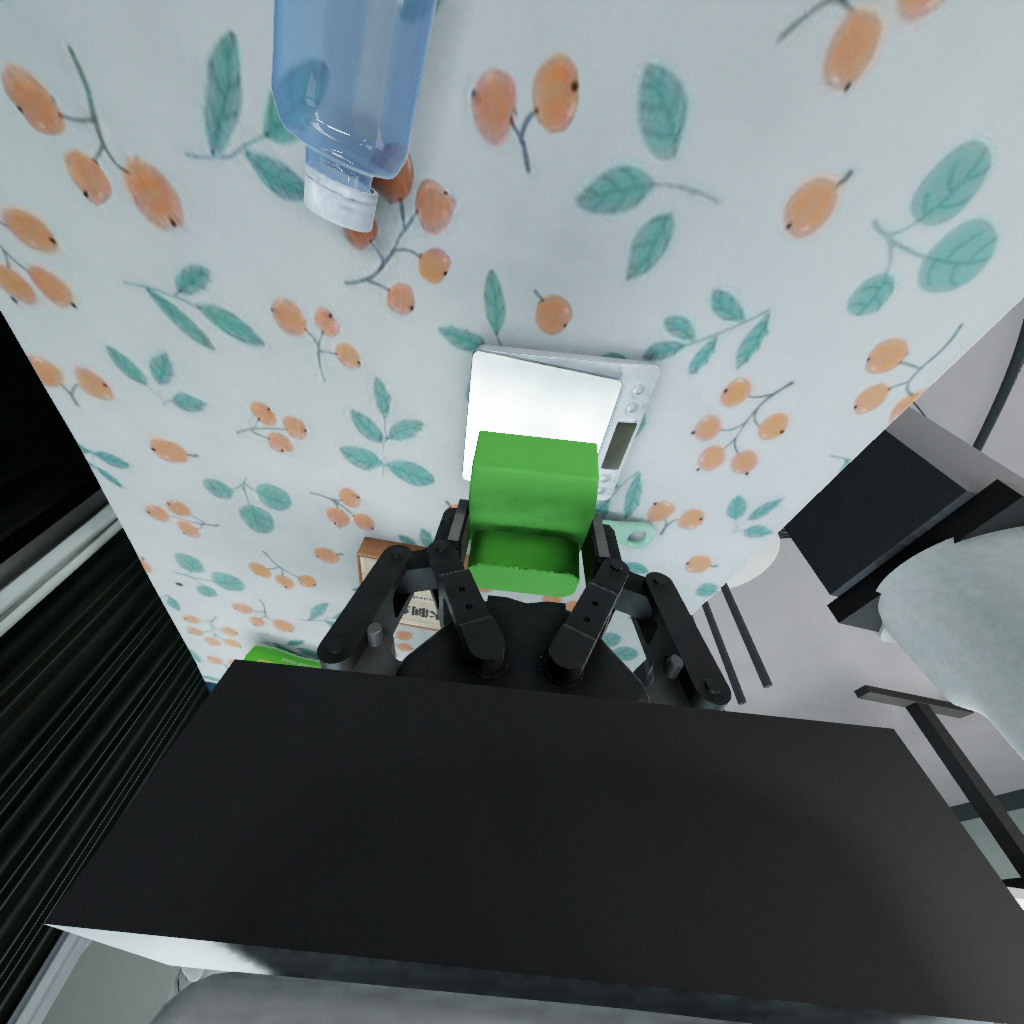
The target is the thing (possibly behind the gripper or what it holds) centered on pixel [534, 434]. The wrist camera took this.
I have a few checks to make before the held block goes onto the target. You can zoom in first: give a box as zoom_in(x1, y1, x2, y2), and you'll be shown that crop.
zoom_in(250, 240, 650, 640)
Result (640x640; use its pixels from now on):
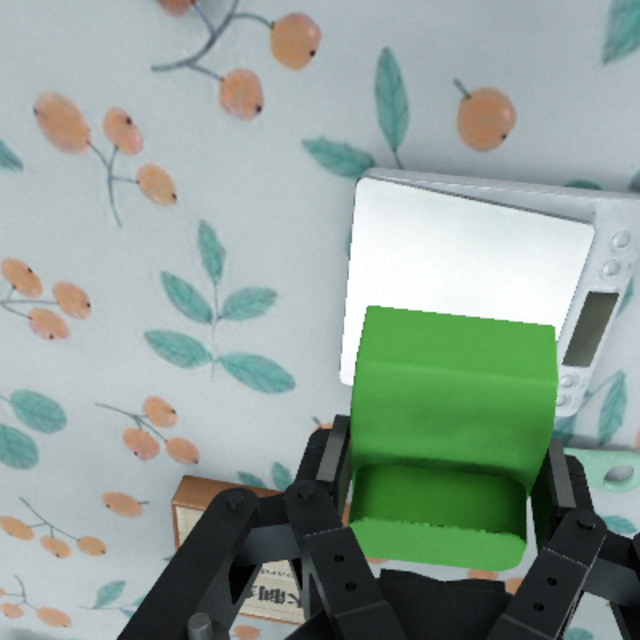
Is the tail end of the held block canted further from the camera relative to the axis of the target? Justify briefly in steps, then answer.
Leading end at (451, 378)
50 mm back along its center line: (441, 495)
If it were straight, that would be at (447, 474)
The difference has a component of 24.0 px further from the camera
At about 2.27 px/mm, that's 24.0 / 2.27 = 10.6 mm
Its tail end leans asin(10.6 / 50) = 12° that way, so its leading end points nearer to the camera
Final answer: yes
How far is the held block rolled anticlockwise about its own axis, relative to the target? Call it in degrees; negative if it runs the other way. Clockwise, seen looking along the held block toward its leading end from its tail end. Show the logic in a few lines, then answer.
Across its leading end, its midline runs from (366, 369) to (535, 388)
Matched to the target, that would run from (366, 364) to (534, 392)
So it's rolled about 4° anticlockwise
Final answer: 4
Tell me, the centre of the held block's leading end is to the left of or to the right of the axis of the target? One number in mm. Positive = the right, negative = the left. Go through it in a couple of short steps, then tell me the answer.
Leading end at (451, 378), target at (455, 311)
Gap along the axis ≈ 57.2 mm
Pushed straight on, it lands at (453, 301)
Its miss has a component of 1.4 px to the left
Scale that way ≈ 2.29 px/mm
Offset = 1.4 / 2.29 = 0.6 mm
Final answer: -0.6
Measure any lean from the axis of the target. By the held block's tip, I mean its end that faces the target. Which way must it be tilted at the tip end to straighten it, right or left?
left
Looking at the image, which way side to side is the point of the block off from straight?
Right
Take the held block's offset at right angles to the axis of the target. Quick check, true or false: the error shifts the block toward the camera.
True
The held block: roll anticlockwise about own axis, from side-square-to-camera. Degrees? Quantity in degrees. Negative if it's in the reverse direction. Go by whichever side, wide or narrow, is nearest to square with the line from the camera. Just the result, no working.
-3
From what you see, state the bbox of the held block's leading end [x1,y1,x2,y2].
[366, 303, 556, 438]
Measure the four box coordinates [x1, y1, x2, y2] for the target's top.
[336, 174, 602, 417]
